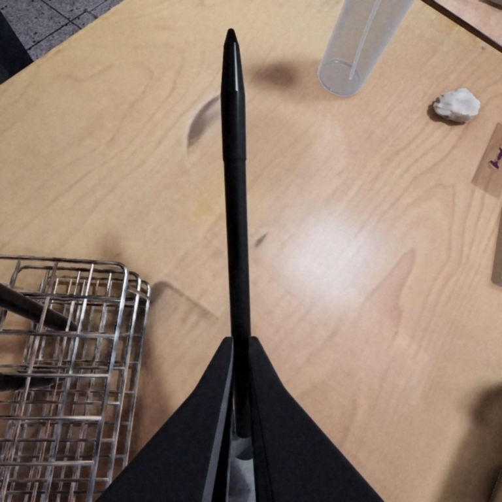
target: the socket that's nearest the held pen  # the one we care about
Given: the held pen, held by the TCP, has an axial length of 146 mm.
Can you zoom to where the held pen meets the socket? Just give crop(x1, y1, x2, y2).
crop(170, 340, 320, 490)
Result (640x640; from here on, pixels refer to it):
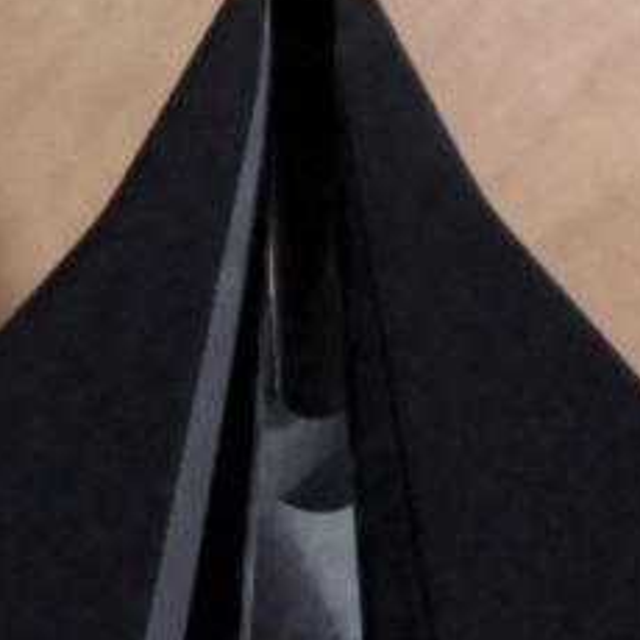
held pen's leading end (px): (317, 391)
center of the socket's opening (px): (311, 450)
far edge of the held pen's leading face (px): (325, 360)
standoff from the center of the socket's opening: 2.0 mm
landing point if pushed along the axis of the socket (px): (313, 408)

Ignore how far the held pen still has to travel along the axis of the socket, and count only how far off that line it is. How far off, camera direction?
4.4 mm too far from the camera.

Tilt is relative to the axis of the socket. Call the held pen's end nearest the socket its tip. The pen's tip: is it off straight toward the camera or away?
Toward, by 3°.

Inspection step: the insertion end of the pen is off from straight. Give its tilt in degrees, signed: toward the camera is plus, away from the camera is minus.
3°
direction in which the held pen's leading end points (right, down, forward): [0.02, 0.99, 0.16]
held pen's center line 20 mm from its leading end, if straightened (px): (358, 216)
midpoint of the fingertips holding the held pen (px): (302, 38)
